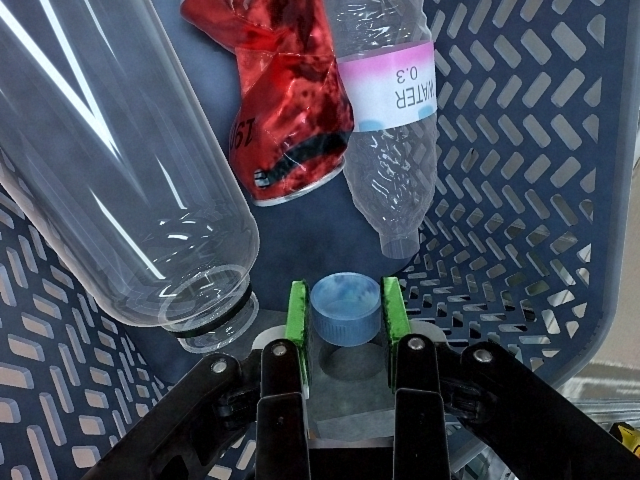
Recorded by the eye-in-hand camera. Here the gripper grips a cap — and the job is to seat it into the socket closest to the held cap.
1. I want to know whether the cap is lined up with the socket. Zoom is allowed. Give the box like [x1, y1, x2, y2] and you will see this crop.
[290, 290, 460, 460]
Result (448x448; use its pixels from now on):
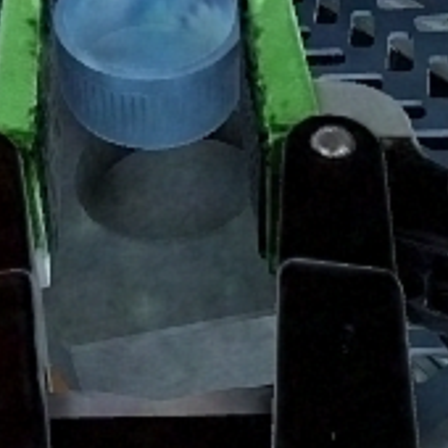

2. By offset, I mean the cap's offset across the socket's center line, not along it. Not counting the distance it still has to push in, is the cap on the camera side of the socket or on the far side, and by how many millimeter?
On the camera side, 2.4 mm.

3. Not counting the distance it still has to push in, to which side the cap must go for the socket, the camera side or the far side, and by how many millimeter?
To the far side, 2.4 mm.

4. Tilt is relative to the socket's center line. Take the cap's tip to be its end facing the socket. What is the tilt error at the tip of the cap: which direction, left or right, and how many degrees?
Left, 8°

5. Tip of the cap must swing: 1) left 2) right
2

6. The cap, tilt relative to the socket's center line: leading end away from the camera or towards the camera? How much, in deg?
8° away

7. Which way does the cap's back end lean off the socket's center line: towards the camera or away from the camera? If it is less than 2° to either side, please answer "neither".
Towards

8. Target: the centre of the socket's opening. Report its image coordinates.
[170, 164]

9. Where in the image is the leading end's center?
[151, 85]

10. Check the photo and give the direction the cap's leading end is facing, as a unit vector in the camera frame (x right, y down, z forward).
[0.07, 0.84, 0.54]

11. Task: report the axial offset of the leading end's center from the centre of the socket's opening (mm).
19.8

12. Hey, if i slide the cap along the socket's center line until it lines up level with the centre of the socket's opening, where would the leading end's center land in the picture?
[171, 174]
